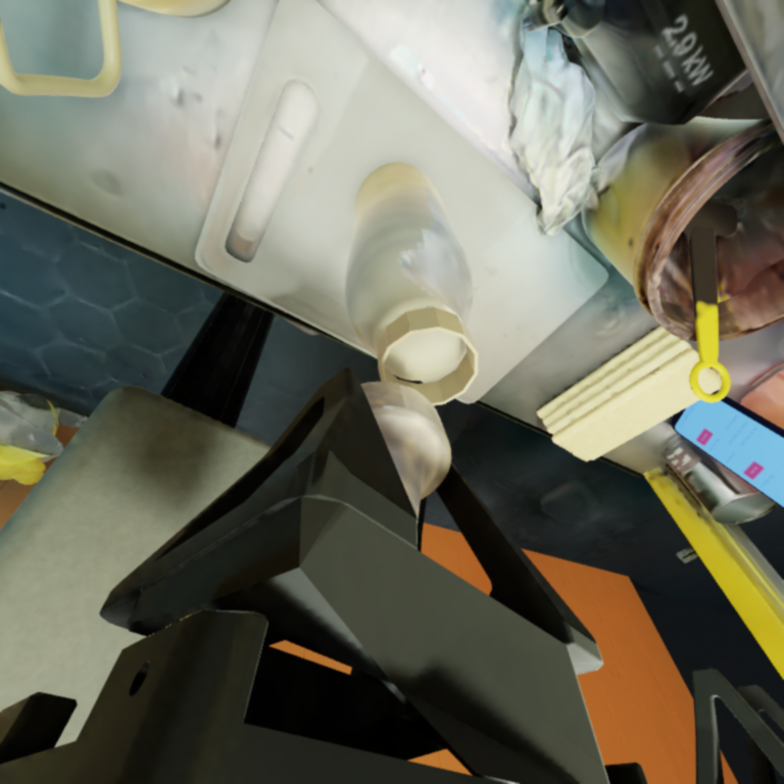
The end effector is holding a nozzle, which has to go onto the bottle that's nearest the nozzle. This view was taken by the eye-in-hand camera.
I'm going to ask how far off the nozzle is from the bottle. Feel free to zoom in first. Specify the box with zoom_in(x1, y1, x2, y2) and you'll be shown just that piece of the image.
zoom_in(220, 200, 570, 550)
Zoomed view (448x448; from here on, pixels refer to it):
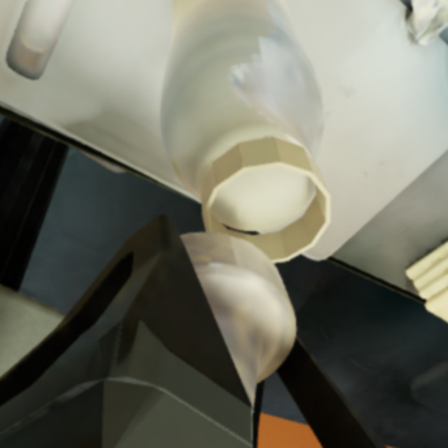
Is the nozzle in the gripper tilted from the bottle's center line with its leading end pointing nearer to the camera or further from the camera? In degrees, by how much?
further, 9.3 degrees
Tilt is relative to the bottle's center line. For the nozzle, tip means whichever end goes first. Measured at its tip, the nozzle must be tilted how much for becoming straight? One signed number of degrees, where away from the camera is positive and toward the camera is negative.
-9.3°
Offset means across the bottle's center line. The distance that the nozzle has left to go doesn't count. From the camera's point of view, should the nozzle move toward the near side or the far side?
Toward the near side.
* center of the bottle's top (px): (267, 218)
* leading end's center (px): (205, 296)
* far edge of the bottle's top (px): (270, 264)
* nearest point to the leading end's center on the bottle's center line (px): (278, 269)
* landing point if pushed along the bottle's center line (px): (202, 244)
